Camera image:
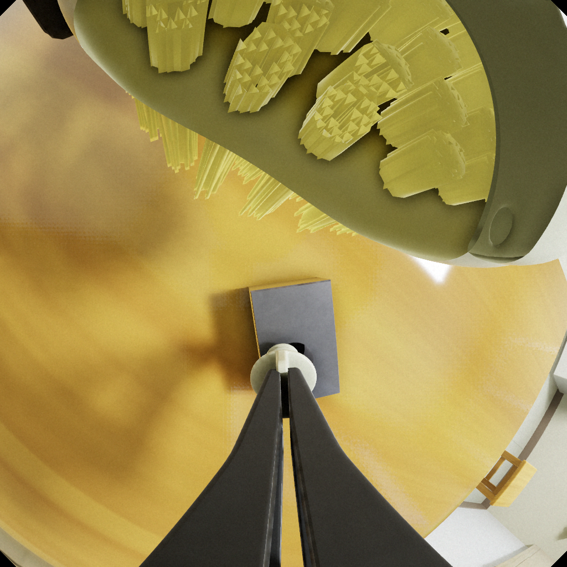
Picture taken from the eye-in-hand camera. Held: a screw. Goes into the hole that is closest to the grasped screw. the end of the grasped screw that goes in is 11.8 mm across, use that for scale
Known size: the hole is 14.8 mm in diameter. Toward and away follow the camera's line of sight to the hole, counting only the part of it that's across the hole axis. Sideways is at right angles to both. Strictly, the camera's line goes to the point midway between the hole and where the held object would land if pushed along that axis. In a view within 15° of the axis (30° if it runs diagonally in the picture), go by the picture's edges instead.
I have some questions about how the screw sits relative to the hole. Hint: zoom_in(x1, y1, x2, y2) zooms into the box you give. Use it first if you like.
zoom_in(210, 300, 340, 430)
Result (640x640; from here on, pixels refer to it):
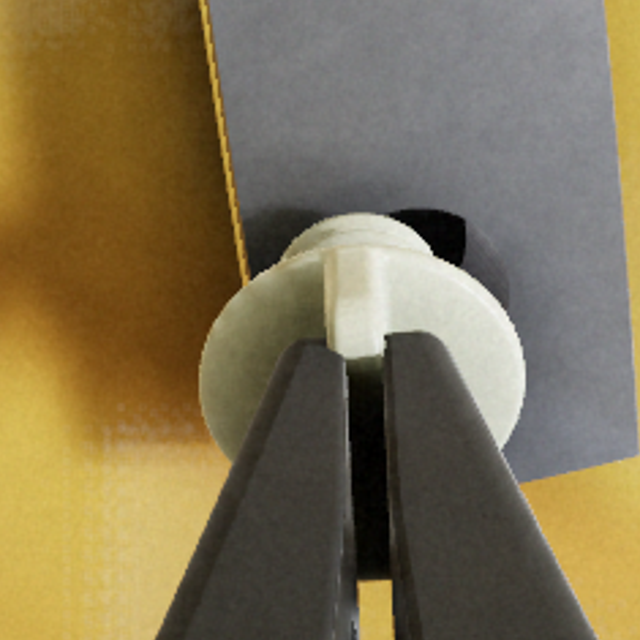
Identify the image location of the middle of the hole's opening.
(414, 301)
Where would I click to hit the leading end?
(358, 276)
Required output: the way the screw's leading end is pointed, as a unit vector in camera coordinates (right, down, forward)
[-0.03, -0.22, 0.97]
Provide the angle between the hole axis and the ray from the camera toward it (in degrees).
24°
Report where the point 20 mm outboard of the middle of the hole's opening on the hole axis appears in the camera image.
(478, 412)
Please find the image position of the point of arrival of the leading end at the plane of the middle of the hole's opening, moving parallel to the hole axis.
(353, 263)
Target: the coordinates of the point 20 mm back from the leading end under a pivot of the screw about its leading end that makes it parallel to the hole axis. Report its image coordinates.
(413, 388)
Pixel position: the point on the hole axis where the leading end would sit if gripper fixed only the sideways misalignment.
(421, 314)
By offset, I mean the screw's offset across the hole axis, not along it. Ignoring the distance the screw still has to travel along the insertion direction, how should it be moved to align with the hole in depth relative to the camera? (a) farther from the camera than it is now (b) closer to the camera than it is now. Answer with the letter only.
a
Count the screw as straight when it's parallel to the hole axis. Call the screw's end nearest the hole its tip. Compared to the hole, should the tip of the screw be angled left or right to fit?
Left.
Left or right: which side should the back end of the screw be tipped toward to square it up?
Right
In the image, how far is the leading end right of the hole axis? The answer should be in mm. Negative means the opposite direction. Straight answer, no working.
-3
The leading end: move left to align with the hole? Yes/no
No
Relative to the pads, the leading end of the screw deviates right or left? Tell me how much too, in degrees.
Left, 1°
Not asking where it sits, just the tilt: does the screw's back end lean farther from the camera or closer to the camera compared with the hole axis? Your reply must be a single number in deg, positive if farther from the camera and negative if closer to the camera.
+5
